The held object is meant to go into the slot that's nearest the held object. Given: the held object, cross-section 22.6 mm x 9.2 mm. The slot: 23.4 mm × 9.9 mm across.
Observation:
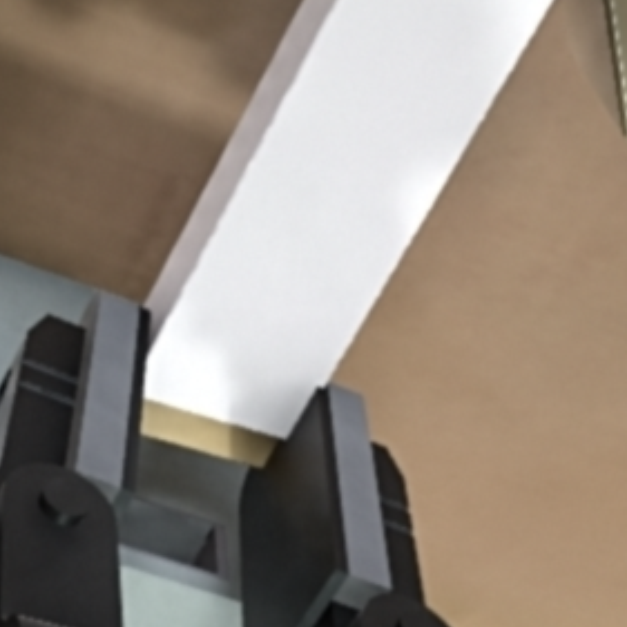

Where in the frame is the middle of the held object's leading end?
[184, 436]

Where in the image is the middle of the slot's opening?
[135, 523]

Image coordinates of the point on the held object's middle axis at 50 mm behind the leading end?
[367, 104]

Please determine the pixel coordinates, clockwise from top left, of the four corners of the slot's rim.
[54, 473], [214, 525], [218, 574], [51, 522]

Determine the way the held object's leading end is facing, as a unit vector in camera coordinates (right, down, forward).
[-0.42, 0.82, 0.39]

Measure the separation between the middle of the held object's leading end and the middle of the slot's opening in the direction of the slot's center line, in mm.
16.5 mm

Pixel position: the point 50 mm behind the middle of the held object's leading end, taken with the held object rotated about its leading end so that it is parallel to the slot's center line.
[359, 105]

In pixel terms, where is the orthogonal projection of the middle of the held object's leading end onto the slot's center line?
[185, 429]

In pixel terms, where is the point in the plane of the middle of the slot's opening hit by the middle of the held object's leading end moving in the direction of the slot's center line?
[133, 531]

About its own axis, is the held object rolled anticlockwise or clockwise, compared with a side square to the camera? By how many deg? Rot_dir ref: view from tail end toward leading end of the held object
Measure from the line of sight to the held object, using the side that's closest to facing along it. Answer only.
Anticlockwise, 24.8 degrees

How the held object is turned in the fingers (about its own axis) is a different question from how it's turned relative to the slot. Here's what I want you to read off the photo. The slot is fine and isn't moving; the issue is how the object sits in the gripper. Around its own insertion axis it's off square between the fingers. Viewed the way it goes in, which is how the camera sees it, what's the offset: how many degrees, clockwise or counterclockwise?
8.3 degrees counterclockwise

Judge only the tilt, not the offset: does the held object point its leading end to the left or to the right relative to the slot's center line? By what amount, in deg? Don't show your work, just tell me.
Left, 0.9 degrees

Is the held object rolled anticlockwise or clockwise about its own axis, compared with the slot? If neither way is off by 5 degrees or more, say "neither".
Anticlockwise

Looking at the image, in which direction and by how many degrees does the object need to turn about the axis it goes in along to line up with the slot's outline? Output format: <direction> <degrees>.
clockwise 6.1

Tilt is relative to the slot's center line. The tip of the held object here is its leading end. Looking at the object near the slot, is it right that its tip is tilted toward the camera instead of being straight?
Yes

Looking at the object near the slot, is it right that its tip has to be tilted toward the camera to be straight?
No

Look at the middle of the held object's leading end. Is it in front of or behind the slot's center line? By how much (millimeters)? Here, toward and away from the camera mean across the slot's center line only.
In front, 1.6 mm

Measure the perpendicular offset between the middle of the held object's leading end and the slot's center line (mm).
1.6 mm

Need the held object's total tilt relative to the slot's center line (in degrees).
2.0 degrees
